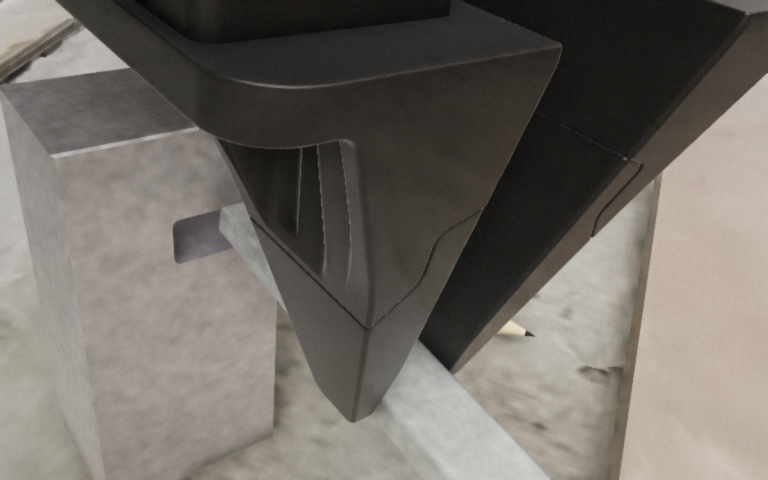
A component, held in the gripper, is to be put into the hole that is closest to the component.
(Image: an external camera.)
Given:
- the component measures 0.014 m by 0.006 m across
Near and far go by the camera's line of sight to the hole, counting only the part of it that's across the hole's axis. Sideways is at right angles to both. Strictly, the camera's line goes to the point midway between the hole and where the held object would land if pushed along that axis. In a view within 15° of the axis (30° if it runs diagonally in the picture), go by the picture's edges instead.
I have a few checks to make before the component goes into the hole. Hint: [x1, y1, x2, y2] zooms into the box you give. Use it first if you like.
[130, 110, 330, 310]
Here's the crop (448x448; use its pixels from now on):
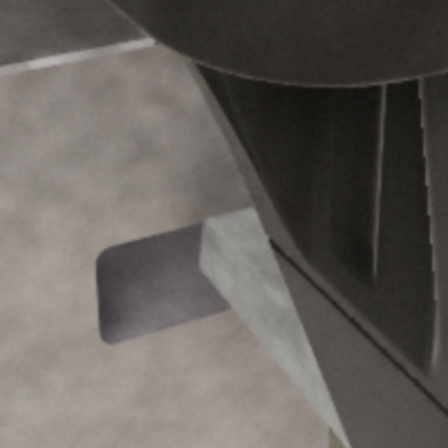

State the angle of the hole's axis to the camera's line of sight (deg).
41

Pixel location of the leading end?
(267, 225)

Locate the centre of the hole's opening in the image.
(192, 273)

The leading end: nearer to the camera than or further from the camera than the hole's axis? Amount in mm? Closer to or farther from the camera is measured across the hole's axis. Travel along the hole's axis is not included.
2.1 mm nearer

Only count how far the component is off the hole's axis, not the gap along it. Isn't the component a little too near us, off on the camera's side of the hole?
Yes

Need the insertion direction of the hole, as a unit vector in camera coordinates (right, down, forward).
[-0.60, -0.49, 0.63]

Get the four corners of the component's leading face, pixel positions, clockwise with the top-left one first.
(199, 214), (338, 182), (331, 235), (195, 269)

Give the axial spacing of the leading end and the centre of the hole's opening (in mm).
4.6

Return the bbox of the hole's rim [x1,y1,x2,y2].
[94, 201, 282, 348]

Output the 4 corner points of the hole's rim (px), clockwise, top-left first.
(94, 250), (282, 201), (281, 294), (100, 348)

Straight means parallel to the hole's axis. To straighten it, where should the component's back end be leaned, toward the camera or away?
It should be leaned toward the camera.

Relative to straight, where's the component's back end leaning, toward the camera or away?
It's leaning away from the camera.

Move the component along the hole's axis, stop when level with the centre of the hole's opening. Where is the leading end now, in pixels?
(243, 202)
